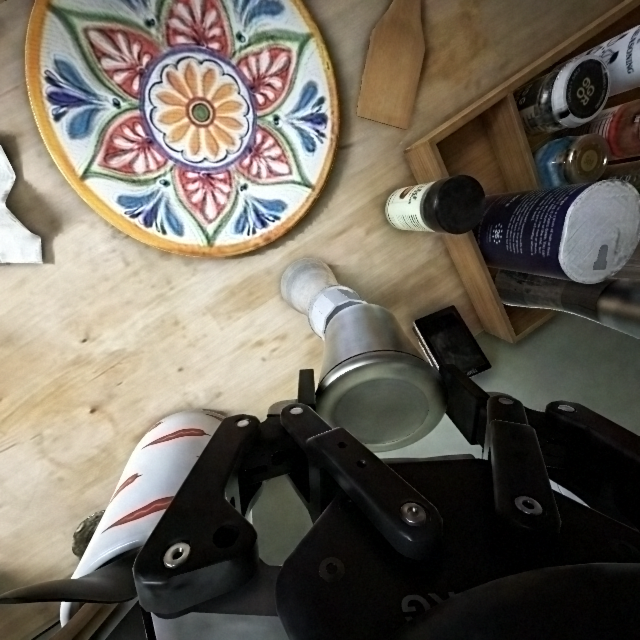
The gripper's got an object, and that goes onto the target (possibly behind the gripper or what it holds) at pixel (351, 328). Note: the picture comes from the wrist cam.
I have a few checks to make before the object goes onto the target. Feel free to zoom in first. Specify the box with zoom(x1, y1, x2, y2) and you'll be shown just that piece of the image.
zoom(230, 210, 460, 440)
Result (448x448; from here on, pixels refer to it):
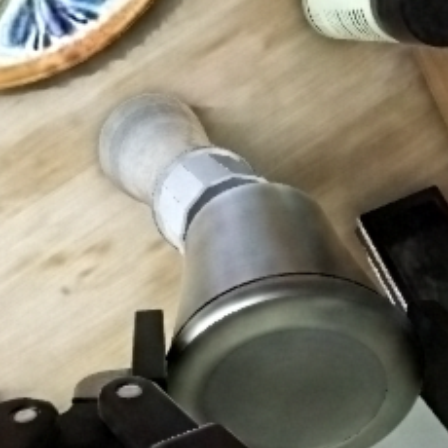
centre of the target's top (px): [236, 230]
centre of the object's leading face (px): [257, 245]
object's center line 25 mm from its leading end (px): [269, 295]
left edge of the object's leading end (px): [184, 243]
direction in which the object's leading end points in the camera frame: [-0.03, -0.54, 0.84]
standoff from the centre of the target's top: 24.5 mm
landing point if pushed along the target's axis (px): [234, 223]
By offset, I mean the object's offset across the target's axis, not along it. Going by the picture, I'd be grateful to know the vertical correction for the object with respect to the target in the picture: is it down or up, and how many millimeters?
Down, 2.5 mm
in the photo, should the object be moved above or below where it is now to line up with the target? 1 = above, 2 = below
2
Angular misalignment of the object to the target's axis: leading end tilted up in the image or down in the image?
up
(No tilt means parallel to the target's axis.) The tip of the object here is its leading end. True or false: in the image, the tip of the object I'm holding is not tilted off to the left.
True
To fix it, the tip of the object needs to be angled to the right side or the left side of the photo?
It needs to be angled to the left side.
